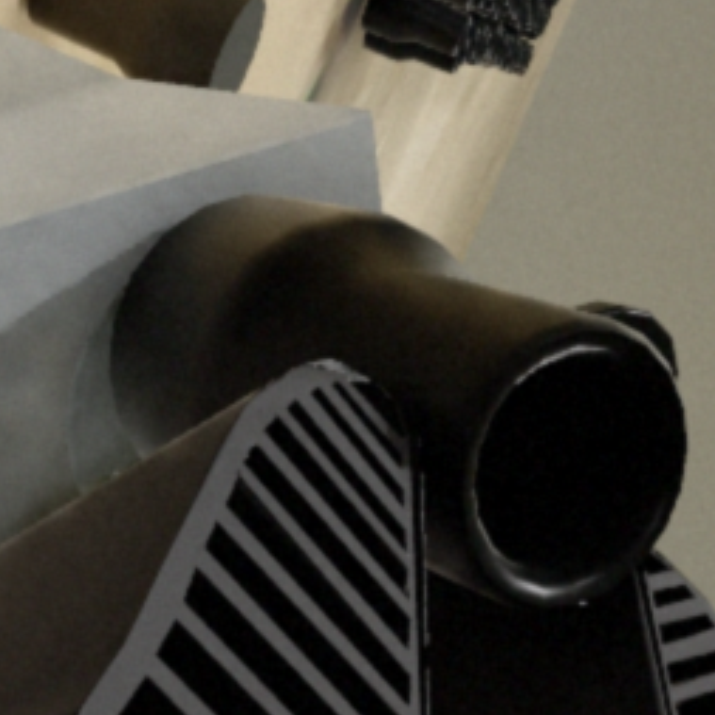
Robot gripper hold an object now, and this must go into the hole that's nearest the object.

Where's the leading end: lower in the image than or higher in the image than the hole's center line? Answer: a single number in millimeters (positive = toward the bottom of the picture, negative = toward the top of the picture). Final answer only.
-6

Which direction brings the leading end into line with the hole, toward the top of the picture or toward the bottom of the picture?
down

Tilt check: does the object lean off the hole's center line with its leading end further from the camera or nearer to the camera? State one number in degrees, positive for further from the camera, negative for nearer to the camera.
7.4

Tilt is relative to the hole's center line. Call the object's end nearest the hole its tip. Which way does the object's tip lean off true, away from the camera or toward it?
Away
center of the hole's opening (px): (208,403)
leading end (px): (252,350)
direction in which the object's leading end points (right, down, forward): [-0.45, -0.18, 0.87]
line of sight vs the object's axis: 30.6 degrees
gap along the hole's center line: 2 mm
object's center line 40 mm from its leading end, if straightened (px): (621,486)
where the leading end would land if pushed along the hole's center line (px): (236,344)
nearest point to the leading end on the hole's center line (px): (224,410)
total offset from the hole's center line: 6 mm
